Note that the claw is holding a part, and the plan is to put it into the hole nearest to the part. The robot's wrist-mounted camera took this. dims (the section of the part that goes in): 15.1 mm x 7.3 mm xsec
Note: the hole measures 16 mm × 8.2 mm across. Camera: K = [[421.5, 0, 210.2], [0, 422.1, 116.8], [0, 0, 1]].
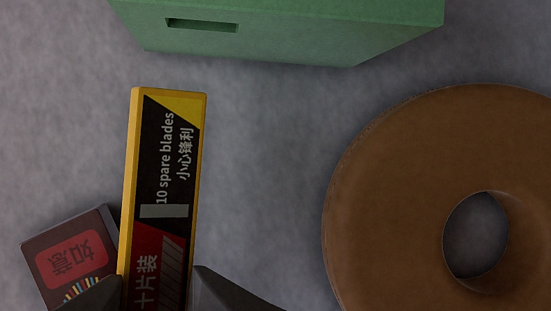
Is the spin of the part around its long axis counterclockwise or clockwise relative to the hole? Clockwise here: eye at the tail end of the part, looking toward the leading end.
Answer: Clockwise

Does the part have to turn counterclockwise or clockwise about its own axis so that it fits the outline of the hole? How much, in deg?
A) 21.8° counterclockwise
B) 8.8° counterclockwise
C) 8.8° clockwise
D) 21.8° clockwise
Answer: A

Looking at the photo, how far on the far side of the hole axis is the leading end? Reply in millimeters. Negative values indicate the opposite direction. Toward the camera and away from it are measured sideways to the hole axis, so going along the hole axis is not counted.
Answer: -0.2

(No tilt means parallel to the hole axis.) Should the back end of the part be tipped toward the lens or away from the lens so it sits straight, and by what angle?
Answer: Toward the lens, 3.5°

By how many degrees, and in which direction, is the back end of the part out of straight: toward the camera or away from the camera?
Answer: 3.5°, away from the camera

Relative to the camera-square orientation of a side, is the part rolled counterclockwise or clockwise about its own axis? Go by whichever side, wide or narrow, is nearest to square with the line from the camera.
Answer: Clockwise

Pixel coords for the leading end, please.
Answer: (169, 89)

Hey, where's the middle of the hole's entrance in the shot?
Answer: (202, 25)

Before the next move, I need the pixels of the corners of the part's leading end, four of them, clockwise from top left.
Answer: (131, 86), (138, 85), (208, 92), (196, 92)

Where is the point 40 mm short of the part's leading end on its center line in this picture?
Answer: (154, 274)

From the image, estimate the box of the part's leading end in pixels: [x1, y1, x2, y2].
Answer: [131, 85, 208, 92]

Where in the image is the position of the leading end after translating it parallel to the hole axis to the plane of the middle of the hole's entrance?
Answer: (175, 22)

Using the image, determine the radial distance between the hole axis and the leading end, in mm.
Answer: 6.0 mm

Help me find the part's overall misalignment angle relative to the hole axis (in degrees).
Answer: 3.5°
